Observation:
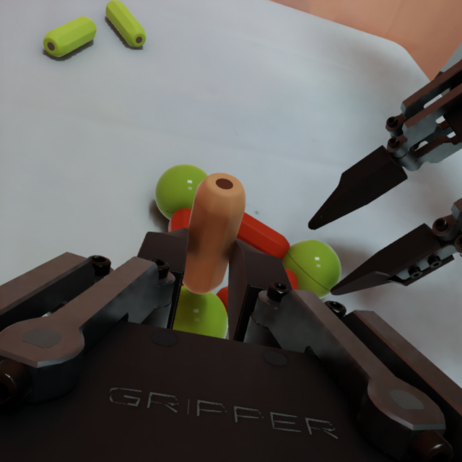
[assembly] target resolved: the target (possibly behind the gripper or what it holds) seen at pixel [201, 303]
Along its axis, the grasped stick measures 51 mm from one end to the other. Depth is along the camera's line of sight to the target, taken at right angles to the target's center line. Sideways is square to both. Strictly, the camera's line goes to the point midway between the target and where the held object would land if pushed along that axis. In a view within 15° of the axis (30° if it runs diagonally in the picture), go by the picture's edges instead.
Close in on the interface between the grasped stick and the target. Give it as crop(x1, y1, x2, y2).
crop(110, 150, 310, 350)
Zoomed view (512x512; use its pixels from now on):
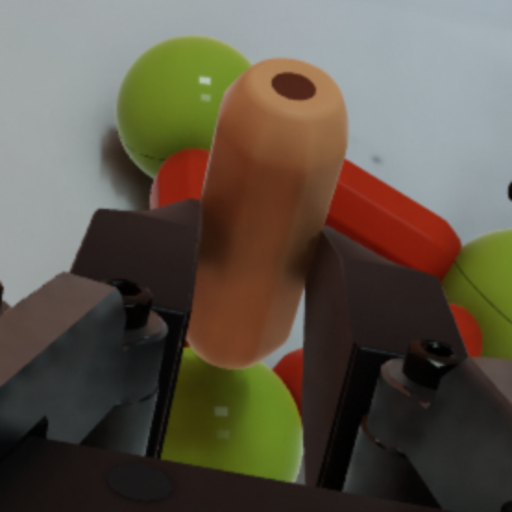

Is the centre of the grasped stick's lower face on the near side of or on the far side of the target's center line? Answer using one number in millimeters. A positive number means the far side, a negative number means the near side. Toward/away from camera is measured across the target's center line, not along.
-2.3

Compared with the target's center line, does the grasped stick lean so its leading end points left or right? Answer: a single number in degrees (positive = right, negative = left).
10

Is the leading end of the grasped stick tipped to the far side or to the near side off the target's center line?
Near side

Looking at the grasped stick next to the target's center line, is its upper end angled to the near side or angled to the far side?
Far side

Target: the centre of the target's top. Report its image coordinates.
(236, 391)

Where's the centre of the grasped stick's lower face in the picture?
(228, 340)

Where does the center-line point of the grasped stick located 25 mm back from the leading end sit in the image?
(257, 226)

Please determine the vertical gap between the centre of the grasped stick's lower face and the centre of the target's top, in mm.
13.7 mm

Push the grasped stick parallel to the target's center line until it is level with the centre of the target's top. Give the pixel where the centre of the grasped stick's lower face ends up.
(203, 385)
